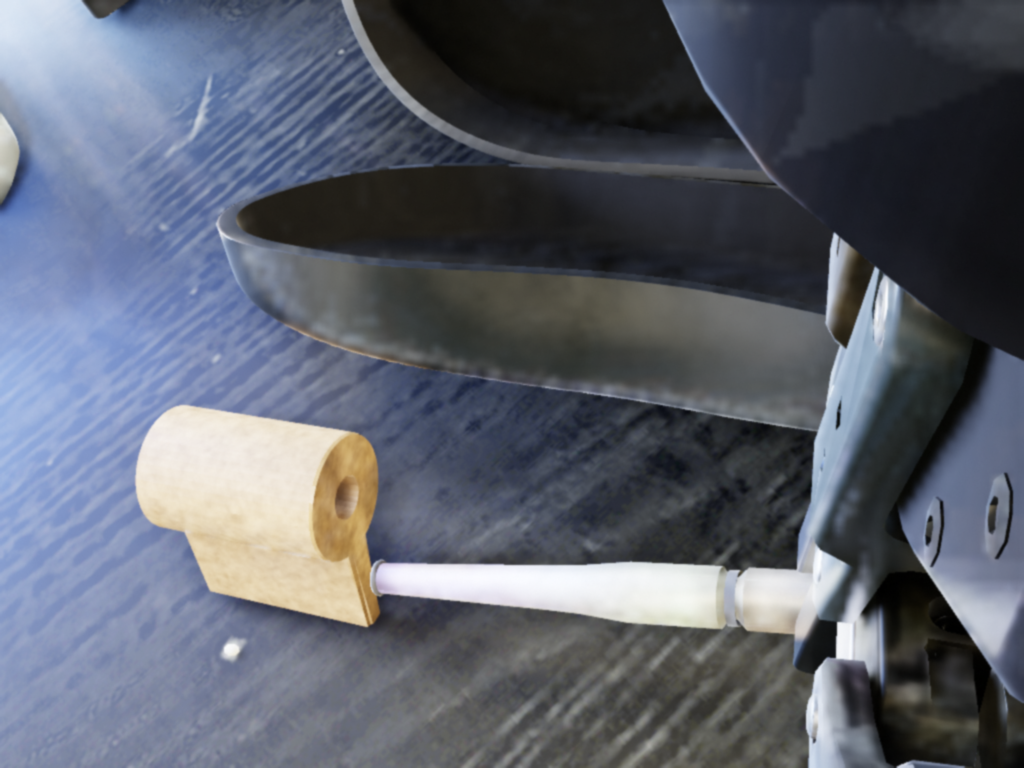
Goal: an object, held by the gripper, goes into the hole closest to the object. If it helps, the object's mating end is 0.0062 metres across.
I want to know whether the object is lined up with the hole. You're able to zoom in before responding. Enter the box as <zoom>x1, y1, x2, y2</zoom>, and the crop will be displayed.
<zoom>250, 460, 550, 760</zoom>
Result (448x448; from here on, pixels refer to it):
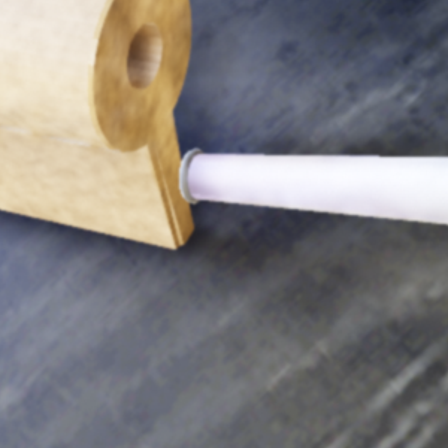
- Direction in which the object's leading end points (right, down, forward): [-0.93, 0.01, 0.37]
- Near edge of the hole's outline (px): (128, 52)
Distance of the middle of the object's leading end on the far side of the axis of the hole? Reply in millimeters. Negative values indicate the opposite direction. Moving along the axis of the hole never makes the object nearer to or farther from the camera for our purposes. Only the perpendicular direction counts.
-1.6
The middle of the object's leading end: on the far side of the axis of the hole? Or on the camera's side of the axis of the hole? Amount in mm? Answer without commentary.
1.6 mm to the camera's side
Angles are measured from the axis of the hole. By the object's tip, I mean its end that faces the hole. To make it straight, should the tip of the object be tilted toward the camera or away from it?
The tip should be tilted 2° toward the camera.
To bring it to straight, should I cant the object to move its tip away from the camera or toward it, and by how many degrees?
Tip toward the camera, 2°
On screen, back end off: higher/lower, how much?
Higher, 7°
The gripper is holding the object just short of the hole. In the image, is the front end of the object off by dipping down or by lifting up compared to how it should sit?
down
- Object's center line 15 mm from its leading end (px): (311, 183)
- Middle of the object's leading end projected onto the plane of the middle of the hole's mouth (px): (115, 159)
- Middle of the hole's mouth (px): (144, 56)
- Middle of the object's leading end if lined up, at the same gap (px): (219, 70)
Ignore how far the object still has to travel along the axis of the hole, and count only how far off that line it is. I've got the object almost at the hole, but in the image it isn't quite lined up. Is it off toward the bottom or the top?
bottom
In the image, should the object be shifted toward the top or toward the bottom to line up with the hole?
Toward the top
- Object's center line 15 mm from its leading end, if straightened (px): (310, 200)
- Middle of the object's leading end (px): (191, 175)
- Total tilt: 8 degrees
